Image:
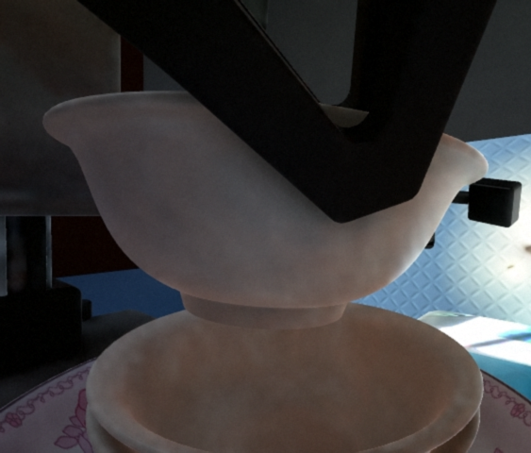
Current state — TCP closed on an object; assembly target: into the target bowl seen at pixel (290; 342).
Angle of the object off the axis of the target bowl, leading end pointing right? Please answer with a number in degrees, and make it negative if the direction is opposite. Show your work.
Leading end at (265, 304)
30 mm back along its center line: (273, 208)
If it were straight, that would be at (265, 207)
The difference has a component of 7.6 px right
At about 3.25 px/mm, that's 7.6 / 3.25 = 2.3 mm
Its upper end leans asin(2.3 / 30) = 4° that way, so its leading end points left
So: -4
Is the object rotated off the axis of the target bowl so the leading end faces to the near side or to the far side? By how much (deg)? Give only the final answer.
1° to the near side
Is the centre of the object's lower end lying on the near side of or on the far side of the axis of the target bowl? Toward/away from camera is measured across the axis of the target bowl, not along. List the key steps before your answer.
Leading end at (265, 304), target bowl at (290, 342)
Gap along the axis ≈ 14.7 mm
Pushed straight in, it lands at (264, 351)
Its miss has a component of 8.2 px to the near side
Scale that way ≈ 1.2 px/mm
Offset = 8.2 / 1.2 = 6.8 mm
So: near side
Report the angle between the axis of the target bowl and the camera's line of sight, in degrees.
69
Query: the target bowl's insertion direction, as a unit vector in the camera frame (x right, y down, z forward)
[-0.01, 1.00, 0.03]
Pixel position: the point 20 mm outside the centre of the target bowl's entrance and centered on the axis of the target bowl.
(291, 282)
